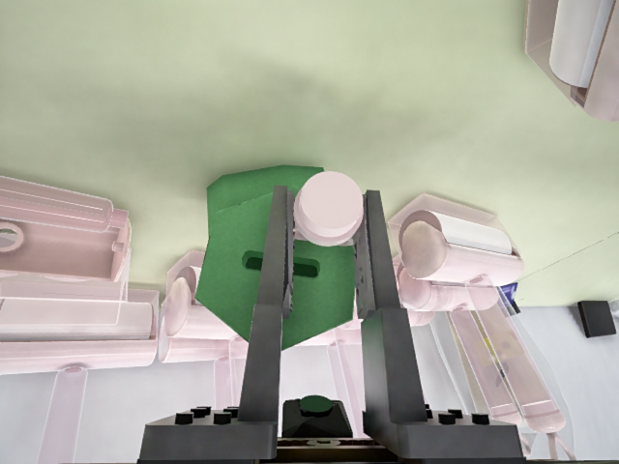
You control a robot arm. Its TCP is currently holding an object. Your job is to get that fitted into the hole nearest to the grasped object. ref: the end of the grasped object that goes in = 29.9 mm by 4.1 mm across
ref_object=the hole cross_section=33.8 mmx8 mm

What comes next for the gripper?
Shift the object 15 mm left and 8 mm down in the image. Then push it straight in.
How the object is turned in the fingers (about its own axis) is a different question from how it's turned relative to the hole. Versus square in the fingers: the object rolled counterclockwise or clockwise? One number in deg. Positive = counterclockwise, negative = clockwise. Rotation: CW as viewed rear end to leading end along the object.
-7
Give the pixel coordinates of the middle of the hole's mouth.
(281, 263)
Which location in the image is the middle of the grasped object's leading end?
(318, 239)
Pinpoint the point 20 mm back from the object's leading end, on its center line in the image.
(324, 222)
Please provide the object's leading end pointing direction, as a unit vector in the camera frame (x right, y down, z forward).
[-0.07, 0.32, 0.94]
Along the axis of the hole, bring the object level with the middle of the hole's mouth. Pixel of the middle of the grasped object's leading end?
(316, 245)
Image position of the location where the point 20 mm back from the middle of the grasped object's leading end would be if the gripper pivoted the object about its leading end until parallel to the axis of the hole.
(323, 223)
